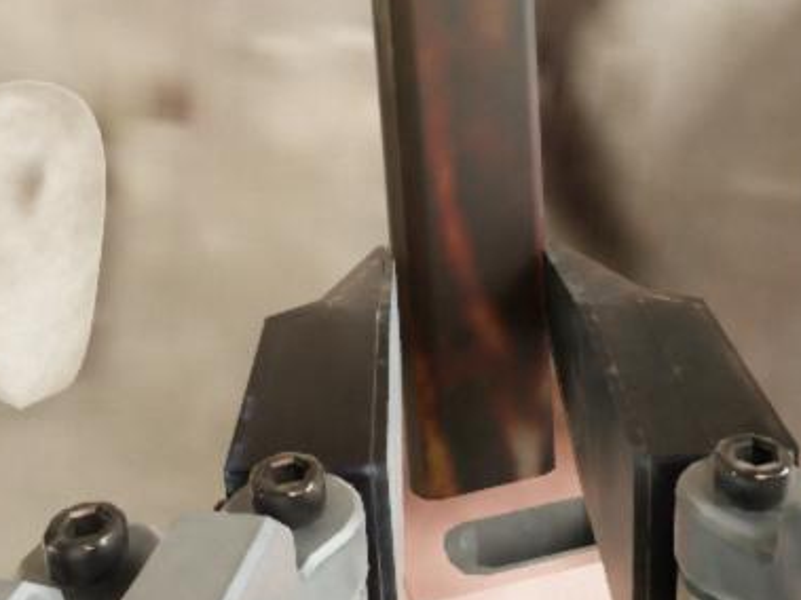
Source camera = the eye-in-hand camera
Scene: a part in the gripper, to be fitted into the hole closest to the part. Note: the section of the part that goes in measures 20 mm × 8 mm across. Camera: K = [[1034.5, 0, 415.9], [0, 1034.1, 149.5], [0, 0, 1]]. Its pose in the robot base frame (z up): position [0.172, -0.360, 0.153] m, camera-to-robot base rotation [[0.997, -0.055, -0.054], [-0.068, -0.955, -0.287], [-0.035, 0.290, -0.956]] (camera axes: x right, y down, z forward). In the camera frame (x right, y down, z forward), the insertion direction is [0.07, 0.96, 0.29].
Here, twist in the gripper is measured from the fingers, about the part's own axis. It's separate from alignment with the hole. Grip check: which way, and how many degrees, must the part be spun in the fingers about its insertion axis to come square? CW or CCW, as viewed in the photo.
CW 19°

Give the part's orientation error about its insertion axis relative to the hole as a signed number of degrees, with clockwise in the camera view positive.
-6°

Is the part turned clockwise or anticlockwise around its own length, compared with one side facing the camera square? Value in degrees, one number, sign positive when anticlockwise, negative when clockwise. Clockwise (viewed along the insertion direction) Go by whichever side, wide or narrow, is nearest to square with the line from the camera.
+21

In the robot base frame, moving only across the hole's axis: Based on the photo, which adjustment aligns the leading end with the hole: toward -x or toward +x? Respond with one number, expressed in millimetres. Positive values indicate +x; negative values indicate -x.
+7

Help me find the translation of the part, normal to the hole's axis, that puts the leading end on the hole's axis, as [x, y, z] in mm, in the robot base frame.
[7.2, 0.0, 6.5]

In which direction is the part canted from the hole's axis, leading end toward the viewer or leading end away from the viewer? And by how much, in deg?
toward, 5°

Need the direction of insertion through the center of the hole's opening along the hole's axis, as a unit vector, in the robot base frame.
[0.00, -1.00, 0.00]

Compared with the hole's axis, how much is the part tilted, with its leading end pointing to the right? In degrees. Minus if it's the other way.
0

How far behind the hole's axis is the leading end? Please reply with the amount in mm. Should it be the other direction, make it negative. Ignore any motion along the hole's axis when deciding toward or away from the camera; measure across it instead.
+6

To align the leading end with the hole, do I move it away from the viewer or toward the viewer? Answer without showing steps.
toward

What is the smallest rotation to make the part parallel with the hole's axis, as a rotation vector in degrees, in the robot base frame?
[5, 0, 0]

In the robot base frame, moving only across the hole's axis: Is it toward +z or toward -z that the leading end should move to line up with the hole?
+z
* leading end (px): (482,473)
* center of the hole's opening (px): (542,532)
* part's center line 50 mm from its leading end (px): (459,97)
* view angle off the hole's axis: 53°
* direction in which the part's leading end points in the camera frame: [0.07, 0.98, 0.20]
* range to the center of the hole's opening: 14.0 cm
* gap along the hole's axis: 4 mm
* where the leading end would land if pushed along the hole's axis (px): (483,502)
